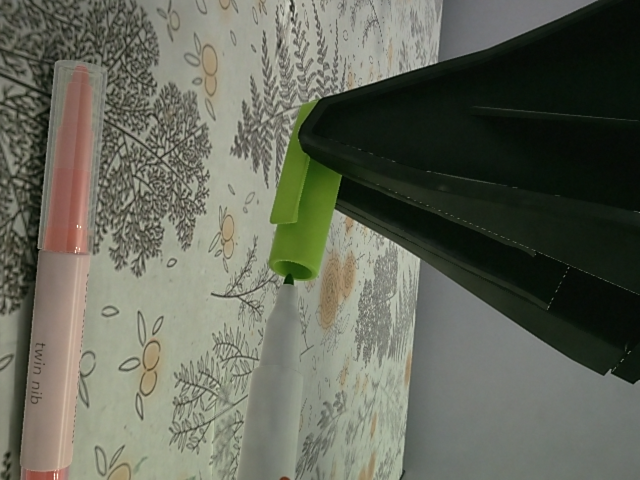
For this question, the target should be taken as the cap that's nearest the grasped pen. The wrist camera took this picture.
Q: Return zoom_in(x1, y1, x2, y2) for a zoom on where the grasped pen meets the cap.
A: zoom_in(210, 240, 410, 440)
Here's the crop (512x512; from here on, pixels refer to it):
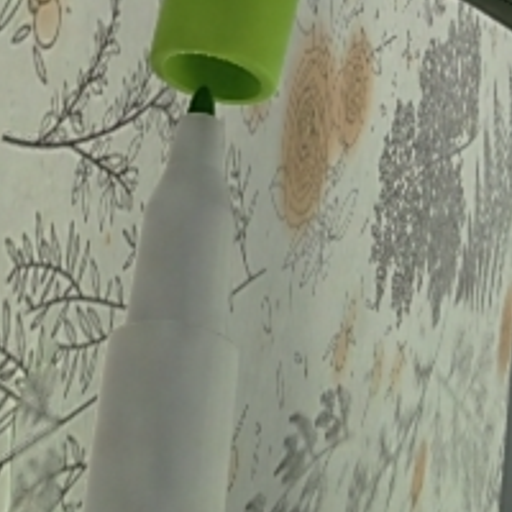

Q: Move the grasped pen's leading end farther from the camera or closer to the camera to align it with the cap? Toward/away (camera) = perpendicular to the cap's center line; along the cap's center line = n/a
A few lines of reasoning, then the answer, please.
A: Leading end at (204, 86), cap at (212, 76)
Gap along the axis ≈ 0.4 mm
Pushed straight in, it lands at (205, 81)
Its miss has a component of 6.8 px farther from the camera
Scale that way ≈ 4.44 px/mm
Offset = 6.8 / 4.44 = 1.5 mm
Answer: closer

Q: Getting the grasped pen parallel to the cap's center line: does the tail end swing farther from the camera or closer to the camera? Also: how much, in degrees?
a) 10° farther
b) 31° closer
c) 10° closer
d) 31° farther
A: a

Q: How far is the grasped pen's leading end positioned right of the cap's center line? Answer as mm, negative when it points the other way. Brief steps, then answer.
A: Leading end at (204, 86), cap at (212, 76)
Gap along the axis ≈ 0.4 mm
Pushed straight in, it lands at (205, 81)
Its miss has a component of 5.0 px left
Scale that way ≈ 11.93 px/mm
Offset = 5.0 / 11.93 = 0.4 mm
Answer: -0.4
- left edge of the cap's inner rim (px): (163, 64)
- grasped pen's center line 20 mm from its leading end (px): (178, 304)
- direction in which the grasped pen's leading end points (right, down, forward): [0.08, -0.82, 0.57]
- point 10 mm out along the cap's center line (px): (184, 187)
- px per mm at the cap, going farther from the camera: 4.5
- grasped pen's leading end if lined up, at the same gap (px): (211, 80)
